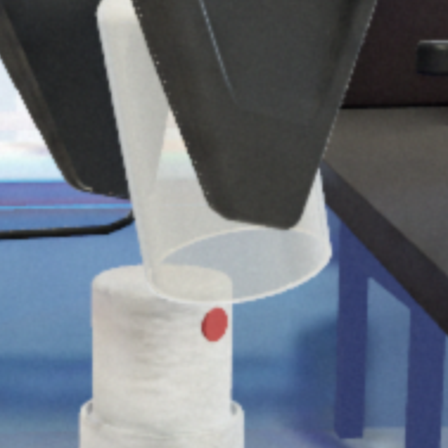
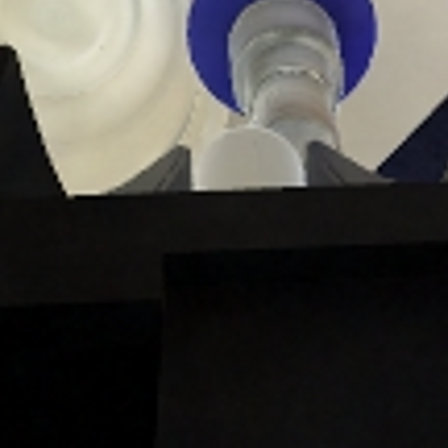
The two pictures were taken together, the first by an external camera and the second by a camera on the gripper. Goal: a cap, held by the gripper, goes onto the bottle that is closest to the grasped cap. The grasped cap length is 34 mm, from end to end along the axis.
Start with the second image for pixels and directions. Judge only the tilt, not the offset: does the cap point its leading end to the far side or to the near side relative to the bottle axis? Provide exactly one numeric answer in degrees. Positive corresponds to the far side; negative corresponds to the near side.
15
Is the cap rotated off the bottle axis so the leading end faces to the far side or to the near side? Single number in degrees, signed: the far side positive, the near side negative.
15
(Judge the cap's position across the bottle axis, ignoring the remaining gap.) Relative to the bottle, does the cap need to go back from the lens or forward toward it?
Forward toward the lens, 1.8 mm.
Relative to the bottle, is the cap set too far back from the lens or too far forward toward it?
Too far back from the lens, 1.8 mm.
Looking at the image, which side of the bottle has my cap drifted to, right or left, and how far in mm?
Left, 10.6 mm
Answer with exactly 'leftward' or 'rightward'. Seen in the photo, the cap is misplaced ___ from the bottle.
leftward
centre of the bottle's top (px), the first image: [162, 276]
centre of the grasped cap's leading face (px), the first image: [238, 264]
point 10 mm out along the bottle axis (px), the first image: [161, 196]
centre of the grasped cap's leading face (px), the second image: [249, 184]
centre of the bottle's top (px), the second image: [300, 160]
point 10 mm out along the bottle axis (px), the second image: [305, 195]
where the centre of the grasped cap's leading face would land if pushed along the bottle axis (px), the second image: [248, 174]
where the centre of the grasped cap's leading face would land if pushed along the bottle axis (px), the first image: [237, 286]
